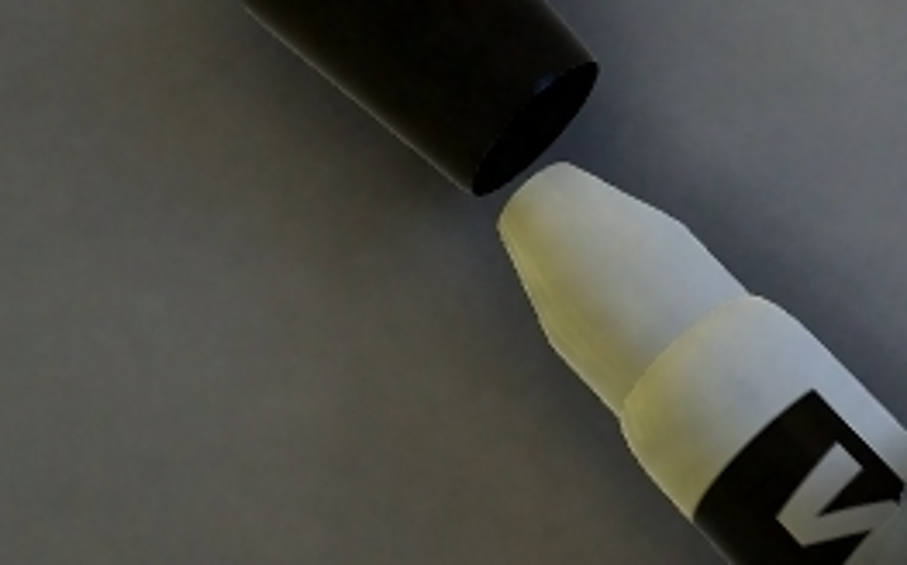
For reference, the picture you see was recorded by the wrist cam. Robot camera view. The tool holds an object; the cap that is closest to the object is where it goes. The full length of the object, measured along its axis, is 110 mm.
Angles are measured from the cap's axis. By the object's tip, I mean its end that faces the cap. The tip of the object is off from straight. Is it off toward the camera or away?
away
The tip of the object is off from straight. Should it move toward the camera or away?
toward
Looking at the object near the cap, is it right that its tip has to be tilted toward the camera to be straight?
Yes
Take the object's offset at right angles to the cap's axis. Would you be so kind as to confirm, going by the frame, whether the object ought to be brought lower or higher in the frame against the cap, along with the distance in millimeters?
Higher, 4.0 mm
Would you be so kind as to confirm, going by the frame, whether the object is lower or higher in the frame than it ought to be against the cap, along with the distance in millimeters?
Lower, 4.0 mm
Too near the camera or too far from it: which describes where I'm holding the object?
Too near the camera.
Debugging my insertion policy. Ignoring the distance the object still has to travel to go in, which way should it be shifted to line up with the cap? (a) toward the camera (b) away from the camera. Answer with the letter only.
b
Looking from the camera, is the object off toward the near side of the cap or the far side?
Near side
